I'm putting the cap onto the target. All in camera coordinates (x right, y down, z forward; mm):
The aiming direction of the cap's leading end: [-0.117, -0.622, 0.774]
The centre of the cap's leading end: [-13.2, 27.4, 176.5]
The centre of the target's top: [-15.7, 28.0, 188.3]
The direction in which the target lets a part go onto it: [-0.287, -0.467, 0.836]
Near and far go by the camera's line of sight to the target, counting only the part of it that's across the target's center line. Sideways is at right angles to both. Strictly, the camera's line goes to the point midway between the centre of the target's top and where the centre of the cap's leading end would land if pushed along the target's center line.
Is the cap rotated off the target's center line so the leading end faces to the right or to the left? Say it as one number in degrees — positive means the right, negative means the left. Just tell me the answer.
12
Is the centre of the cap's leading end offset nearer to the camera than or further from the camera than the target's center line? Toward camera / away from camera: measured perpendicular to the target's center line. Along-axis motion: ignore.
Nearer
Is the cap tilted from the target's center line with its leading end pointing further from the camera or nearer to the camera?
Nearer
